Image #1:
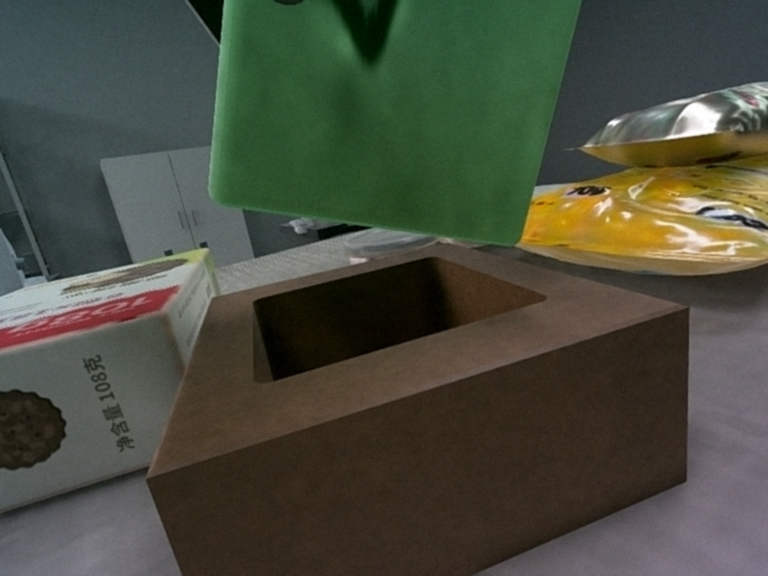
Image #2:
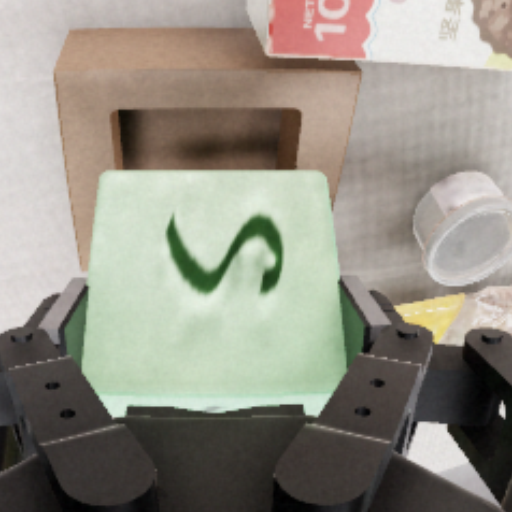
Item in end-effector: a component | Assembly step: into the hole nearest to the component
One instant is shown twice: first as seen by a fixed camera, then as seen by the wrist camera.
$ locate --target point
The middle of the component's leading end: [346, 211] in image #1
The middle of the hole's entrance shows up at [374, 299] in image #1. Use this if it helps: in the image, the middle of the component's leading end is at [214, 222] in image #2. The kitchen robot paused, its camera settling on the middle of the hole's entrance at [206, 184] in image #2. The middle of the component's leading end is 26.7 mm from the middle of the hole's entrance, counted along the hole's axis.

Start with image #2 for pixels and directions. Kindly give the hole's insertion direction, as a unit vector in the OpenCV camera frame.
[-0.07, -0.59, 0.80]

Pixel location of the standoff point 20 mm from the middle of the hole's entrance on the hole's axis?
[211, 216]

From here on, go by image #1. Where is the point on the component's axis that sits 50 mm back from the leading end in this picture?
[377, 11]

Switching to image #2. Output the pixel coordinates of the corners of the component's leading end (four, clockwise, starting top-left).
[100, 167], [331, 168], [297, 261], [126, 261]

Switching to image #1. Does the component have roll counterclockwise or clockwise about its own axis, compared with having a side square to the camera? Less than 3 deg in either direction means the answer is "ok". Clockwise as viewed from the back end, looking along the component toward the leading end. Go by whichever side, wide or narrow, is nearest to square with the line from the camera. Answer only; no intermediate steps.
Counterclockwise

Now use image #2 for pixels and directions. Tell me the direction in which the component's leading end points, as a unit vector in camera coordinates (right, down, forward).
[0.01, -0.83, 0.56]

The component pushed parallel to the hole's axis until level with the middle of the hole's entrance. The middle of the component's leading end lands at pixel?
[207, 178]

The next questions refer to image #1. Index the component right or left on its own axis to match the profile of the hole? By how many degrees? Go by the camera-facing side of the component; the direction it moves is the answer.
Left, 2.8 deg

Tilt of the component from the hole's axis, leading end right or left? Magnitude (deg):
Left, 20.1 deg

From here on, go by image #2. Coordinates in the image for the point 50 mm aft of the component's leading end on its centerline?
[215, 357]

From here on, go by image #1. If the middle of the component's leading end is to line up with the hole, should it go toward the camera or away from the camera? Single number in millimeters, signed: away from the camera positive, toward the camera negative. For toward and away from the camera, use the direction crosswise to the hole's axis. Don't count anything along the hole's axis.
0.3

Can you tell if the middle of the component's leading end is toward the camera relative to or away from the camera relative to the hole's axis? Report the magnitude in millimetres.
Toward, 0.3 mm

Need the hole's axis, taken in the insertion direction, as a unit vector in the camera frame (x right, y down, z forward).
[0.17, 0.95, 0.26]

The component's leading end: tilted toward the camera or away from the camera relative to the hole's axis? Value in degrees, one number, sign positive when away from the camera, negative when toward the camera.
-0.5

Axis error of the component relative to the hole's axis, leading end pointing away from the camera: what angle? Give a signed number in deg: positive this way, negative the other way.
-0.5

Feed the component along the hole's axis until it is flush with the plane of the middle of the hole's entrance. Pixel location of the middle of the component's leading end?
[363, 301]

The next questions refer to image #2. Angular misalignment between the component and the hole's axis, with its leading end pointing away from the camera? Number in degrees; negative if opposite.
-19.0
